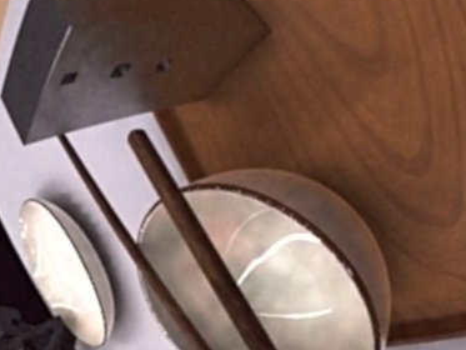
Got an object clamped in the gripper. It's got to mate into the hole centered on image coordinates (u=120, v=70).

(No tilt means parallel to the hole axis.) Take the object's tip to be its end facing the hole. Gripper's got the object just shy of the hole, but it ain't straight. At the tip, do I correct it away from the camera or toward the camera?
Toward

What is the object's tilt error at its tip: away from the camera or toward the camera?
The tip is off by 16.0° away from the camera.

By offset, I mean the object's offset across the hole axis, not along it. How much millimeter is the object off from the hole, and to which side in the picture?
7.5 mm to the left

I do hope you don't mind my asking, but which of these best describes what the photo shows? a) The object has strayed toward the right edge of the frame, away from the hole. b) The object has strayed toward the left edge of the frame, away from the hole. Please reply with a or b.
b

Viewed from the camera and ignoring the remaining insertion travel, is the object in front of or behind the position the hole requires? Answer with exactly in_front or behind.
behind

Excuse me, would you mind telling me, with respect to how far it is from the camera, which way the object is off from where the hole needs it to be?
Too far from the camera

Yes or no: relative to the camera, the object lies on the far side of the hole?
Yes
